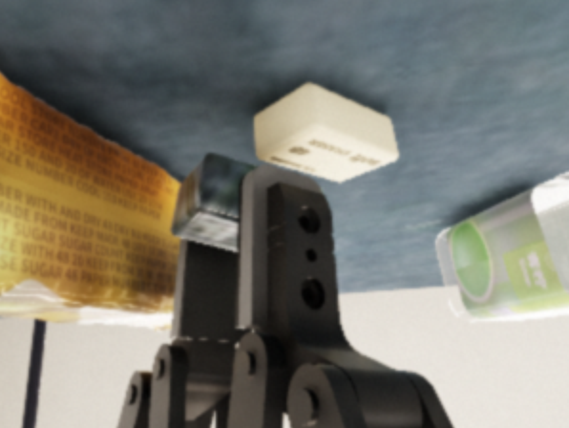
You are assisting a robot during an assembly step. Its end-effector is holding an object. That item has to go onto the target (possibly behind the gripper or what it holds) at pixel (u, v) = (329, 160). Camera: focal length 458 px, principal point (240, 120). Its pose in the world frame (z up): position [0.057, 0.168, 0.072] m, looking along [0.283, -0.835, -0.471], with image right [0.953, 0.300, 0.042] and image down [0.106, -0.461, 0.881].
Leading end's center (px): (248, 184)
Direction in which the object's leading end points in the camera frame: [0.11, -0.83, 0.55]
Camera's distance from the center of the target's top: 14.6 cm
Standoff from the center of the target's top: 8.3 mm
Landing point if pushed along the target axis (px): (247, 158)
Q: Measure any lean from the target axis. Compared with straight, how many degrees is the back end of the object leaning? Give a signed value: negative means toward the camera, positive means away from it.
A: -6.2°
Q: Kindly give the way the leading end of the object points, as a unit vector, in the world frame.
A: [0.17, -0.04, -0.98]
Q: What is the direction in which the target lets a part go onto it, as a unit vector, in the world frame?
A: [0.00, 0.00, -1.00]
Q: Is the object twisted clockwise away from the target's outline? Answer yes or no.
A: No
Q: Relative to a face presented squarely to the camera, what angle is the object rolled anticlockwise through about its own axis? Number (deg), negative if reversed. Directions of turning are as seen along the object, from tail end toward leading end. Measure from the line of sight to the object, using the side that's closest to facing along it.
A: -21.7
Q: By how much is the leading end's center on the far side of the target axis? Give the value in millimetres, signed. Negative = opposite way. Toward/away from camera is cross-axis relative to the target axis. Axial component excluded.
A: -7.5
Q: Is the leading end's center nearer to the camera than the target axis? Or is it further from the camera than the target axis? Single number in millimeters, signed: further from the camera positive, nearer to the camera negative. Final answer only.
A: -7.5
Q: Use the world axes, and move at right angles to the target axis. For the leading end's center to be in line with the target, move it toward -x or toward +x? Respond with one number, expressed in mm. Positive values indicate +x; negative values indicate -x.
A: 25.7
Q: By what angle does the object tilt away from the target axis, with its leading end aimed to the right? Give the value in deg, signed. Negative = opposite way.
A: 7.9
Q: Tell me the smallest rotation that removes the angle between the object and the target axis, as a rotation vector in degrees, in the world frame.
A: [2, 10, 0]
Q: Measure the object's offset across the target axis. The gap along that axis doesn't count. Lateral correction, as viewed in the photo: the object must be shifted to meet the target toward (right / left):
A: Right
